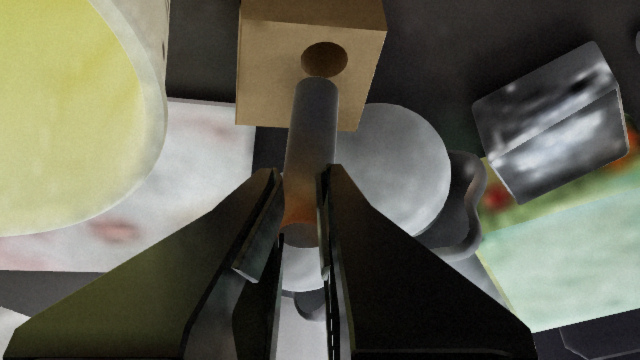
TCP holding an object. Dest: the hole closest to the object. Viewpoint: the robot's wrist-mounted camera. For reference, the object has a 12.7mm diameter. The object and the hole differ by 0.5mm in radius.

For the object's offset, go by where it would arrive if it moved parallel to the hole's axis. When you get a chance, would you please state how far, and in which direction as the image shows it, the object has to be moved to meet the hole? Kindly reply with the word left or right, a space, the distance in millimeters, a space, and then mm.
right 3.0 mm
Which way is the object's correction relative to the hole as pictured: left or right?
Right
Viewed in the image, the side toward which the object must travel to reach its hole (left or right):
Right
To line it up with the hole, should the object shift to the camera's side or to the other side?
the camera's side
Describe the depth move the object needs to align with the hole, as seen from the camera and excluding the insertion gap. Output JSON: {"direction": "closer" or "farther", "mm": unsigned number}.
{"direction": "closer", "mm": 2.7}
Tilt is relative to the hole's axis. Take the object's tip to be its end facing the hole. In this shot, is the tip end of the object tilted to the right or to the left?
It's tilted to the right.
